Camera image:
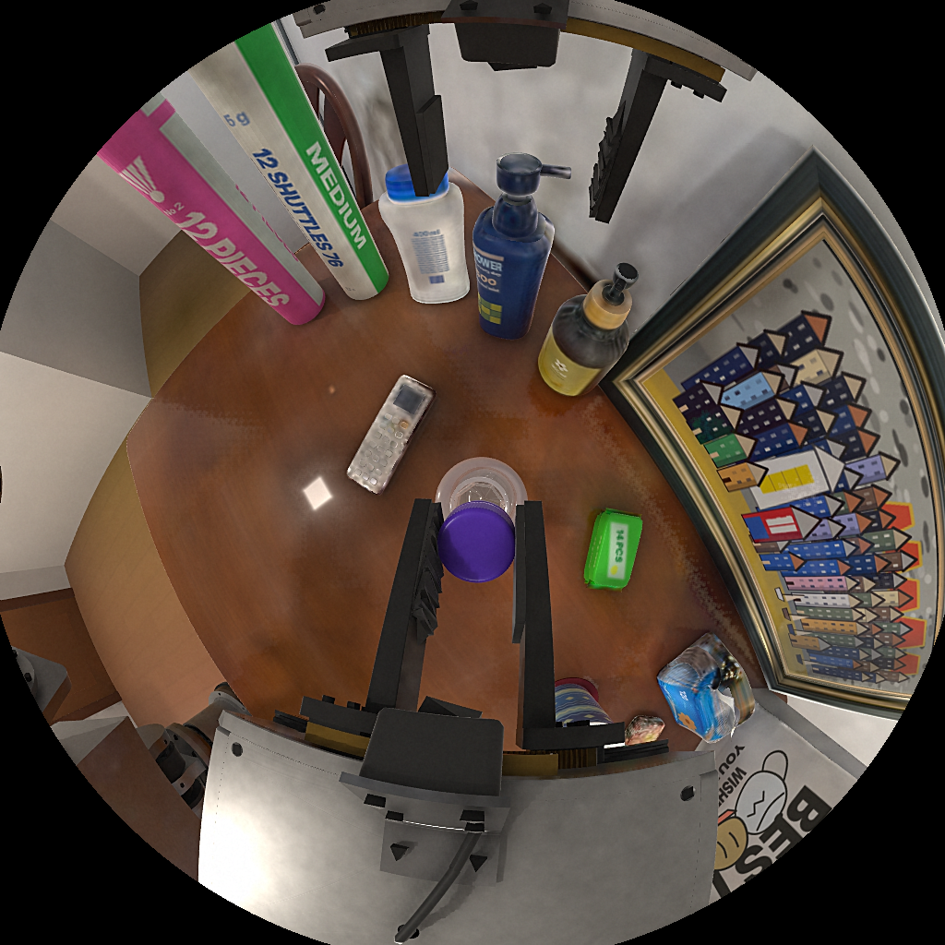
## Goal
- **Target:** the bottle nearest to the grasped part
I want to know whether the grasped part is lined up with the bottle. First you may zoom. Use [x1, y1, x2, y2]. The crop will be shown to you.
[390, 430, 570, 610]
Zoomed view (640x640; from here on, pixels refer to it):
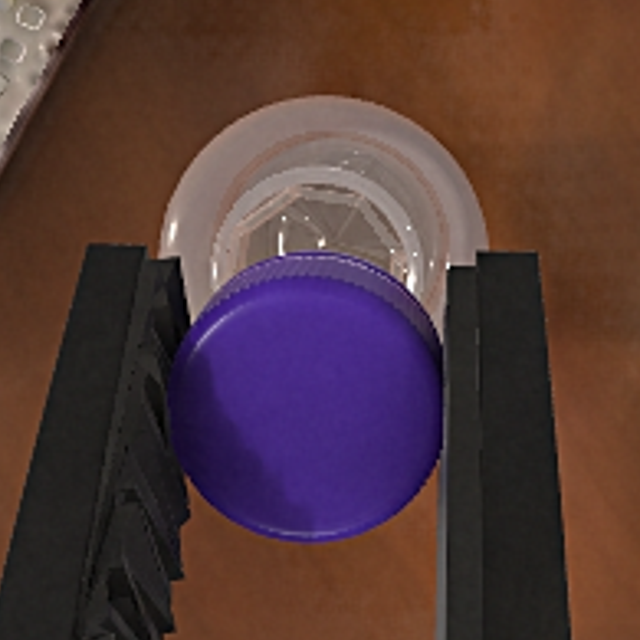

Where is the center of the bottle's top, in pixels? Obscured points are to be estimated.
[312, 278]

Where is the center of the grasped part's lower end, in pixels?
[316, 374]

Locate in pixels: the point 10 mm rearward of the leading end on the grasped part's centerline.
[309, 399]

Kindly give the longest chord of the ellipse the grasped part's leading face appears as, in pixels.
255

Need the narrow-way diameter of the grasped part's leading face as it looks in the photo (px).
242

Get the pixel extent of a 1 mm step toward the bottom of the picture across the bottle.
7.6

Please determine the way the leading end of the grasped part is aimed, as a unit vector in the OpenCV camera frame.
[0.09, -0.10, 0.99]

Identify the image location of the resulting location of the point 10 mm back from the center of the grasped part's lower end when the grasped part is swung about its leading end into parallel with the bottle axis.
[313, 385]

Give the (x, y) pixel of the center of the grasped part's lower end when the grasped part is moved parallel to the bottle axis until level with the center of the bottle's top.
[320, 356]

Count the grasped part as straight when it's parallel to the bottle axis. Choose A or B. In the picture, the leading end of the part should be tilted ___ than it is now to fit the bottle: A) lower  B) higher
A

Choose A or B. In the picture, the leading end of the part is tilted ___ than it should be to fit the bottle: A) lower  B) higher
B

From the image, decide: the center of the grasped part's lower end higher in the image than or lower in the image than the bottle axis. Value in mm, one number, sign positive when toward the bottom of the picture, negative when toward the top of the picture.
10

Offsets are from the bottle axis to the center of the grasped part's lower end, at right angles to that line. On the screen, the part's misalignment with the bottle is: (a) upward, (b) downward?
(b) downward

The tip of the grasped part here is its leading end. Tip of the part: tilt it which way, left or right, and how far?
3° to the left

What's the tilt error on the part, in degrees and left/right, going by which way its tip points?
3° right

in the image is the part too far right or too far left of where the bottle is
too far right

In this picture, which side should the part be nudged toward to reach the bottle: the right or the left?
It should be nudged toward the left.
